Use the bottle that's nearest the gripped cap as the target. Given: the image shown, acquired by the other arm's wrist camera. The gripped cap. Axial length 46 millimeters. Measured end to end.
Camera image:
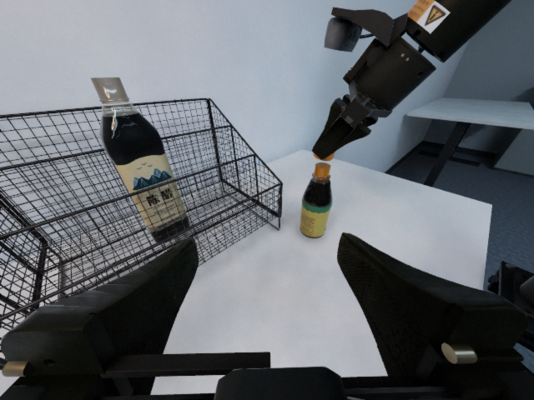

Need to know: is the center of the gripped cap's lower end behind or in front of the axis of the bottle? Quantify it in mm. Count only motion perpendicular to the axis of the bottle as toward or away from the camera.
Can't tell exactly from this view: somewhere between 14.0 mm in front and 4.0 mm behind. I'd look again from closer, or from another side.
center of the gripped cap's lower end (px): (322, 156)
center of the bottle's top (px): (323, 165)
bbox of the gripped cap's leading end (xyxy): [312, 151, 332, 161]
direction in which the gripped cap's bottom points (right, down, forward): [-0.10, 0.75, 0.66]
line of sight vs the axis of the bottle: 67°
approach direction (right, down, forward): [0.01, 0.82, 0.57]
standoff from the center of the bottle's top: 20.3 mm
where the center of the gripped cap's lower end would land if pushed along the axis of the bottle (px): (320, 168)
